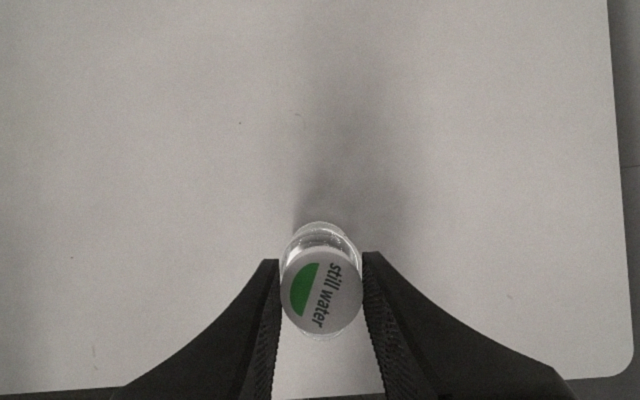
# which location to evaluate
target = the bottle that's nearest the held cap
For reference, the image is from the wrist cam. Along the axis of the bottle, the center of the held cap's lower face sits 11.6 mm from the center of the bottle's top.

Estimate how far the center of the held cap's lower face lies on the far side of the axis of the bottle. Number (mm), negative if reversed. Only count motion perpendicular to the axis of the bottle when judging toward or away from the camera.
-15
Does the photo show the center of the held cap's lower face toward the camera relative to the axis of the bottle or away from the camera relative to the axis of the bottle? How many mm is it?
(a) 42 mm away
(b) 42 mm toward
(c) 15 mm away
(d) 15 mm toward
d
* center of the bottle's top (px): (322, 312)
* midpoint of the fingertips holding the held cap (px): (320, 278)
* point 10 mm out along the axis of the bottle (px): (322, 321)
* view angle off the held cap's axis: 15.7°
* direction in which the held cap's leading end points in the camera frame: [0.00, -0.01, 1.00]
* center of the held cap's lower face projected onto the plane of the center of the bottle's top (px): (321, 277)
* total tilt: 1.4°
